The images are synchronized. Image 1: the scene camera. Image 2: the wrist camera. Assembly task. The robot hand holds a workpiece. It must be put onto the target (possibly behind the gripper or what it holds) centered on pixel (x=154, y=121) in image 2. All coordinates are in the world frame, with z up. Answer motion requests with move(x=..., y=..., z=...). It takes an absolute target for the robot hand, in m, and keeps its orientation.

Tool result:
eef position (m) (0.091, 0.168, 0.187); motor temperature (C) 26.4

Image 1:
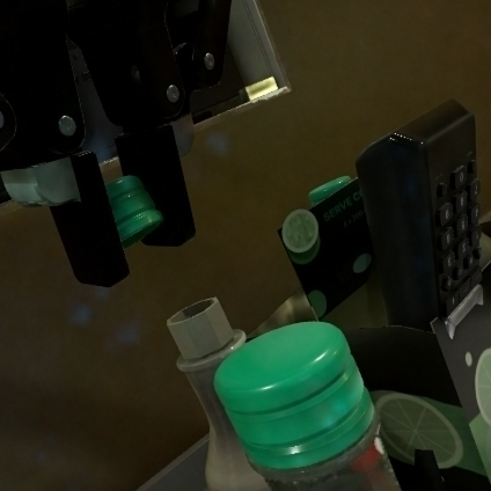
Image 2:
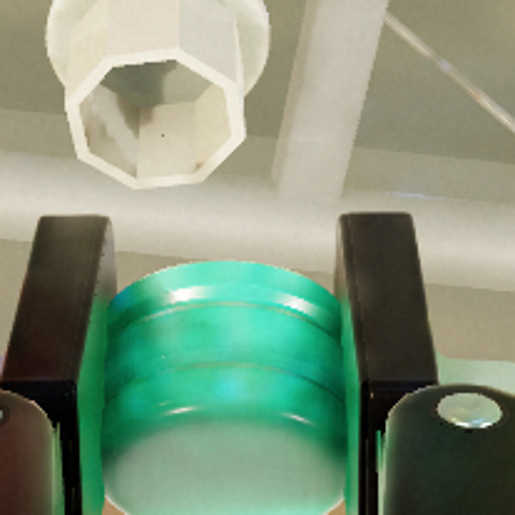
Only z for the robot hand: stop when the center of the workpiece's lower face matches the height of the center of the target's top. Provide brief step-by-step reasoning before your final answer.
Now at (0.091, 0.168, 0.187)
Move by (0.000, 0.000, -0.030)
x: 0.091 + 0.000 = 0.091
y: 0.168 + 0.000 = 0.168
z: 0.187 - 0.030 = 0.157
Answer: move(x=0.091, y=0.168, z=0.157)
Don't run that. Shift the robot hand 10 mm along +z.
move(x=0.091, y=0.168, z=0.197)
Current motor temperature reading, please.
26.4 C
